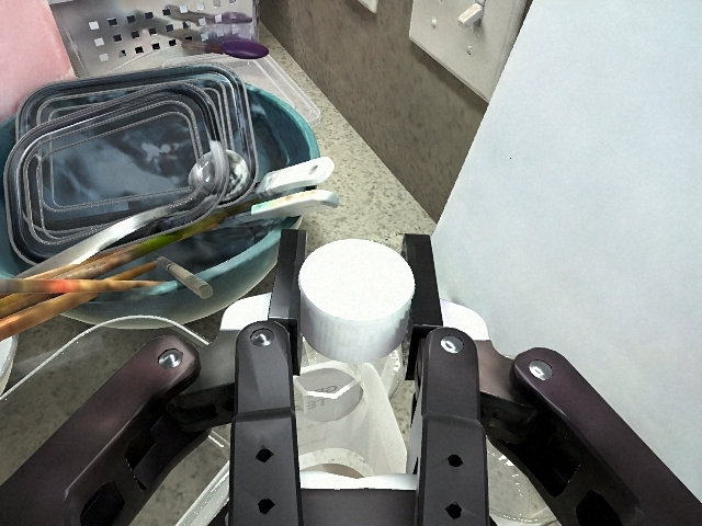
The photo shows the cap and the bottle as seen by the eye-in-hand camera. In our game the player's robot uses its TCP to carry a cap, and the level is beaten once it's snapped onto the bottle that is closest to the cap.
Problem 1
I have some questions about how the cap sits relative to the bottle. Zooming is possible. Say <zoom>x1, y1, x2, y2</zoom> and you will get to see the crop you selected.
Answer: <zoom>240, 240, 450, 450</zoom>
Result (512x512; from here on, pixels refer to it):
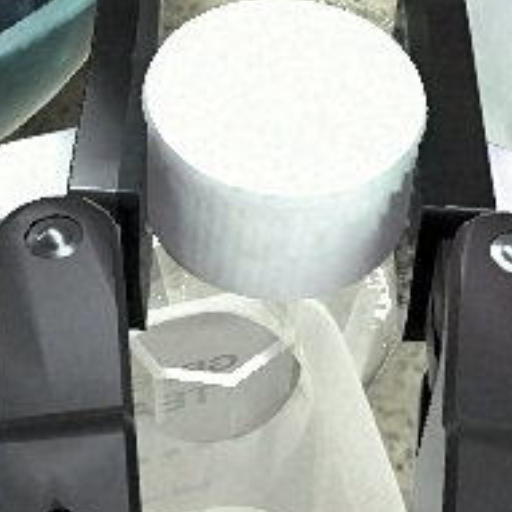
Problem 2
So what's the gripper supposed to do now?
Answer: Swing the cap's upper end 5° closer to the camera, pivoting on its lower end. Shift the cap 8 mm left. Then slide it straight on.
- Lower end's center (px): (275, 192)
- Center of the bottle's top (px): (206, 297)
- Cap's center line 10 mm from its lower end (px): (281, 132)
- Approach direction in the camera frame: [-0.04, 0.66, 0.75]
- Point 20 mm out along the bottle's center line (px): (207, 207)
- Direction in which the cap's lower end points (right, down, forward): [-0.06, 0.72, 0.69]
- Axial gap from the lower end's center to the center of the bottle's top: 23 mm
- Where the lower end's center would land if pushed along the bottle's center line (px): (267, 295)
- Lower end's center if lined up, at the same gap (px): (208, 194)
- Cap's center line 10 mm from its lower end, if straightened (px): (280, 138)
